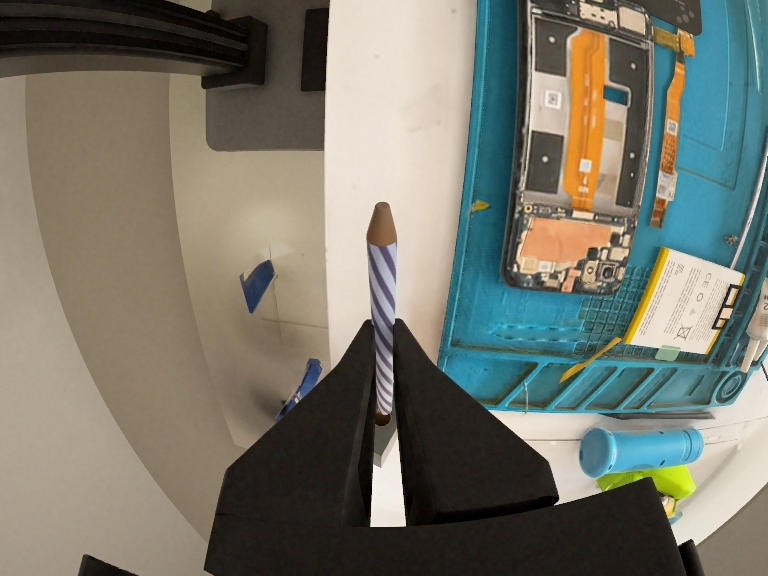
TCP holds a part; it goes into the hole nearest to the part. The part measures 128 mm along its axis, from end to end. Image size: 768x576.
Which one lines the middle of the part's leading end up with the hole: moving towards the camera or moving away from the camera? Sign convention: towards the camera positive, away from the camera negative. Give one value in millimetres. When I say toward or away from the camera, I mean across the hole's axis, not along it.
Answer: 3.8

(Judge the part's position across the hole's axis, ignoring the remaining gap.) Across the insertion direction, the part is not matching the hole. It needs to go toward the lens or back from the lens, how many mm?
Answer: Toward the lens, 3.8 mm.

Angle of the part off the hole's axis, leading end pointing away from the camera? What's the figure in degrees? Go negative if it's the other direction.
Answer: -1

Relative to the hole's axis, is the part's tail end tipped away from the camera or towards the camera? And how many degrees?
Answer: away, 1 degree

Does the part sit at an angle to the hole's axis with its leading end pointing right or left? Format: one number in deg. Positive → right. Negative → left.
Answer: 1

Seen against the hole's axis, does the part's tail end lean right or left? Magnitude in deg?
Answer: left, 1 degree
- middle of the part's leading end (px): (384, 408)
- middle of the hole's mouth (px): (381, 417)
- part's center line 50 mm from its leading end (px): (384, 367)
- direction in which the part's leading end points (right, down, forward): [0.01, 0.64, 0.77]
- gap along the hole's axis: 4.5 mm
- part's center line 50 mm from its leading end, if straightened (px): (386, 369)
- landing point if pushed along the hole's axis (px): (384, 411)
